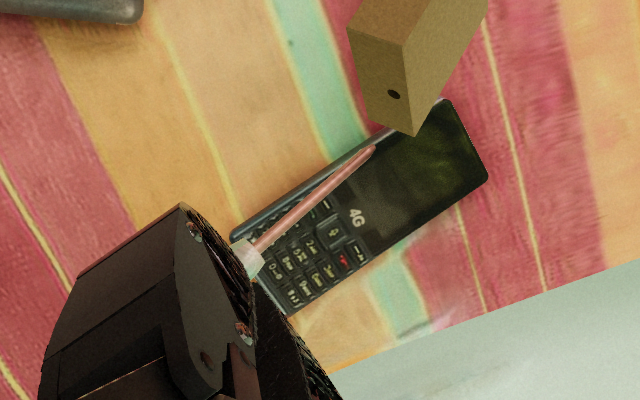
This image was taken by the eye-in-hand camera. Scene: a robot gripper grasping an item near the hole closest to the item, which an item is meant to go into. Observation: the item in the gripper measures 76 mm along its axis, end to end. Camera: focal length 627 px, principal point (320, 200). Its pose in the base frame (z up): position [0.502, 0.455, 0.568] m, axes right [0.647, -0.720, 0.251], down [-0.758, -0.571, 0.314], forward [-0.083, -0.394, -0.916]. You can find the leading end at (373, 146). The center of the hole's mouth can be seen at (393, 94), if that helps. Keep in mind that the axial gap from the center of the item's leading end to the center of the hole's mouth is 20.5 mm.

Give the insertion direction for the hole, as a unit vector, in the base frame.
[0.92, 0.00, -0.39]
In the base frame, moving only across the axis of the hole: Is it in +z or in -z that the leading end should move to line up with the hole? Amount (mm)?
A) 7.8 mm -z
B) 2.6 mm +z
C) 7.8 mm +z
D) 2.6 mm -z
D
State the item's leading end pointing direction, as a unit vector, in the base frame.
[0.92, -0.27, -0.27]
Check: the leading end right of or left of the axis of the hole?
right
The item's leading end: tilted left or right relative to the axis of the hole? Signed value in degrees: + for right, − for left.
+17
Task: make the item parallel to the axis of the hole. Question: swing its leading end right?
no
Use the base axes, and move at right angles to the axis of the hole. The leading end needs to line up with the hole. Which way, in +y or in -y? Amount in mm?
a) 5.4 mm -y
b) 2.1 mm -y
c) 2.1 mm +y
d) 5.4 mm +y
c
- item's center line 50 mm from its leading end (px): (258, 247)
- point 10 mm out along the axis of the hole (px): (379, 117)
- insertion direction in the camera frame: [0.50, -0.82, 0.28]
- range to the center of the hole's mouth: 21.5 cm
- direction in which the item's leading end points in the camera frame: [0.72, -0.63, 0.28]
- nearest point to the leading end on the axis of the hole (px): (364, 142)
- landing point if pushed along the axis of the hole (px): (403, 97)
